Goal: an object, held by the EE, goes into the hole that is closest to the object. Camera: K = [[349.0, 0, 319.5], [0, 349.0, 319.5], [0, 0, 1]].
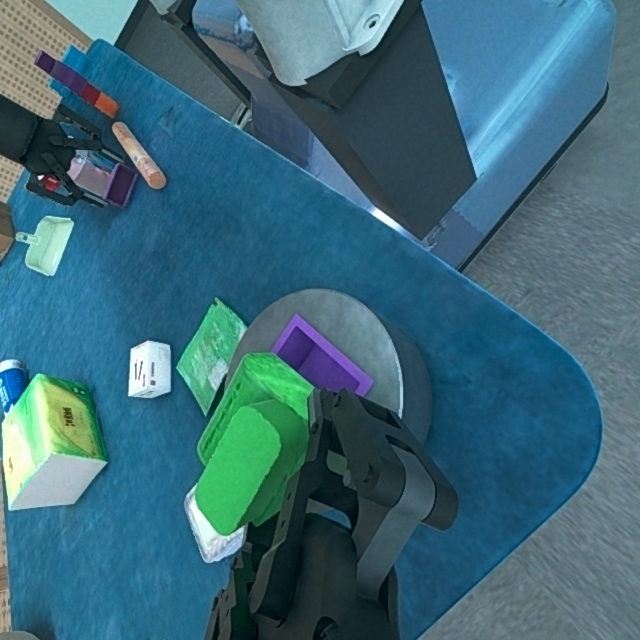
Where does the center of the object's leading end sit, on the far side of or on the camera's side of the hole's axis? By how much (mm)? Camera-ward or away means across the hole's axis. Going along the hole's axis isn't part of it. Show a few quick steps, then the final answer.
Leading end at [284, 423], hole at [298, 391]
Gap along the axis ≈ 16.7 mm
Pushed straight in, it lands at [299, 423]
Its miss has a component of 3.9 px towards the camera
Scale that way ≈ 1.2 px/mm
Offset = 3.9 / 1.2 = 3.2 mm
Answer: camera's side, 3.2 mm
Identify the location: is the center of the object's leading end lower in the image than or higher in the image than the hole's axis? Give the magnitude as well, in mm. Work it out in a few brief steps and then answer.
Leading end at [284, 423], hole at [298, 391]
Gap along the axis ≈ 16.7 mm
Pushed straight in, it lands at [299, 423]
Its miss has a component of 31.5 px down in the image
Scale that way ≈ 1.54 px/mm
Offset = 31.5 / 1.54 = 20.5 mm
Answer: lower, 20.5 mm
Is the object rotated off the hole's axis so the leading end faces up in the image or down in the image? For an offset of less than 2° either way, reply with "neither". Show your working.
Leading end at [284, 423]
50 mm back along its center line: [226, 442]
If it were straight, that would be at [222, 423]
The difference has a component of 18.9 px down in the image
At about 2.1 px/mm, that's 18.9 / 2.1 = 9.0 mm
Its rear end leans asin(9.0 / 50) = 10° that way, so its leading end points up in the image
Answer: up
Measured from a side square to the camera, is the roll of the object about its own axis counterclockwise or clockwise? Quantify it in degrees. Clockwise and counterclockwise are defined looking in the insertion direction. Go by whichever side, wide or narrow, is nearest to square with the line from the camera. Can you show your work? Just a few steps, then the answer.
Across its leading end, its midline runs from [251, 392] to [321, 458]
Square to the camera, that would run from [269, 374] to [299, 475]
So it's rolled about 36° counterclockwise
Answer: counterclockwise, 36°
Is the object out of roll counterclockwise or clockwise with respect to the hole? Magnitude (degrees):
counterclockwise, 2°
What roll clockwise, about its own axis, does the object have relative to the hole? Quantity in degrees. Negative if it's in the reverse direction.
-2
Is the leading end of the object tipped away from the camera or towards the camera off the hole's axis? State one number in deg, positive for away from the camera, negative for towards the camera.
4
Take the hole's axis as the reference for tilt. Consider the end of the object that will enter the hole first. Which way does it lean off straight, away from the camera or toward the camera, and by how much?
Away from the camera, 4°
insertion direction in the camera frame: [0.54, 0.24, 0.81]
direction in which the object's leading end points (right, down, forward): [0.48, 0.06, 0.87]
